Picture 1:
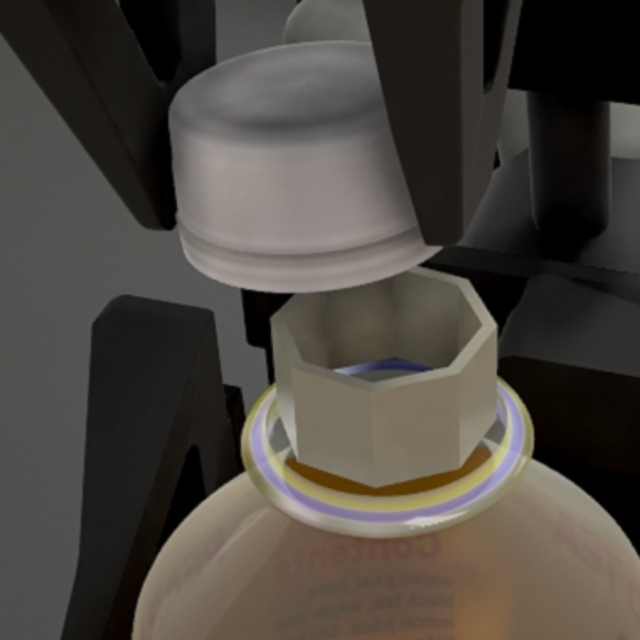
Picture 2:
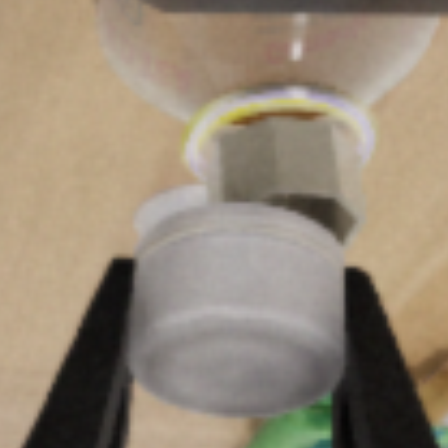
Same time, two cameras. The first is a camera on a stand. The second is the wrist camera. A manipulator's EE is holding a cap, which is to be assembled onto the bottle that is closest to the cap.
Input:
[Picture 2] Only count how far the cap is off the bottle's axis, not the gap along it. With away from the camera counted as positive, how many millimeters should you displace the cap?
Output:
5.4 mm
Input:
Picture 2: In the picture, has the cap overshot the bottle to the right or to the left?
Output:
It has overshot to the left.
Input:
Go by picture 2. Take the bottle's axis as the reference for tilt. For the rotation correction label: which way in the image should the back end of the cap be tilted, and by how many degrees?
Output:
Right, 4.5°
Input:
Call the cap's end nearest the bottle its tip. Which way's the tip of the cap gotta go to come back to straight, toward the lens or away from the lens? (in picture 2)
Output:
Toward
